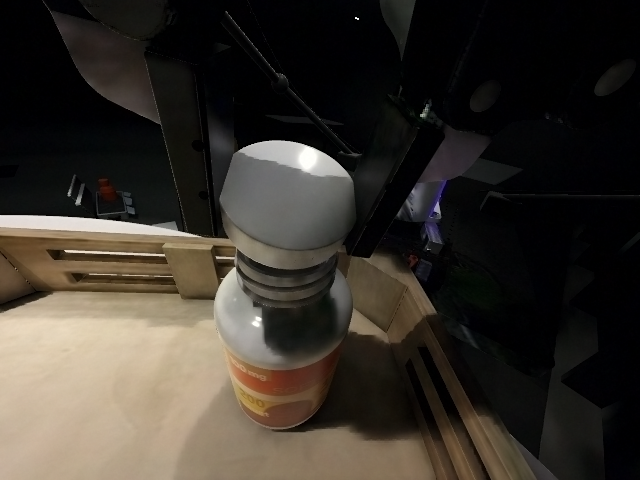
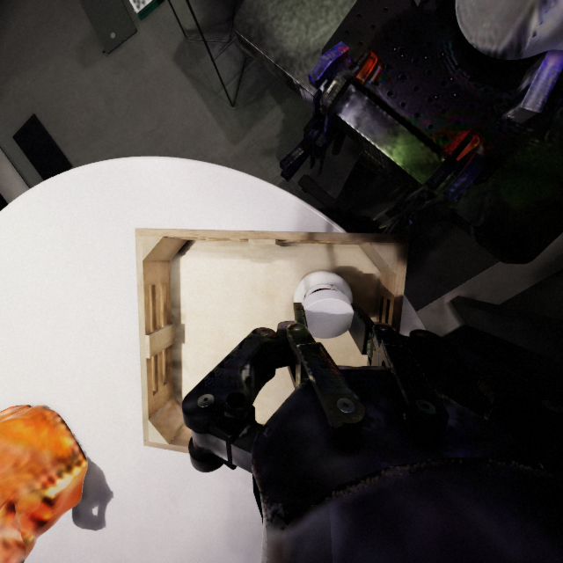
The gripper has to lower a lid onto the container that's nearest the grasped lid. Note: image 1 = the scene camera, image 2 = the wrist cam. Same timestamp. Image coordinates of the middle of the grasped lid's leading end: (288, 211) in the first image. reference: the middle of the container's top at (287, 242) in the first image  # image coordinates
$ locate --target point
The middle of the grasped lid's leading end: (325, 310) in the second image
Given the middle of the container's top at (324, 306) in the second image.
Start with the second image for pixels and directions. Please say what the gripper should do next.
Tilt the lid's rear end 6.5 degrees left and 25.4 degrees up in the image, pivoting on its leading end. Then guide it straight on.
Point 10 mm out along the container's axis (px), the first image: (288, 218)
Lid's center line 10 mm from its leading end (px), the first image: (293, 190)
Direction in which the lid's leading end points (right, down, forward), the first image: [-0.25, 0.49, 0.84]
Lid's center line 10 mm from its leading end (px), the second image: (327, 319)
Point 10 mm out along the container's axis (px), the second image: (324, 309)
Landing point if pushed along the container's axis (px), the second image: (324, 306)
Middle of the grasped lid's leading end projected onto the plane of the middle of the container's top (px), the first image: (287, 243)
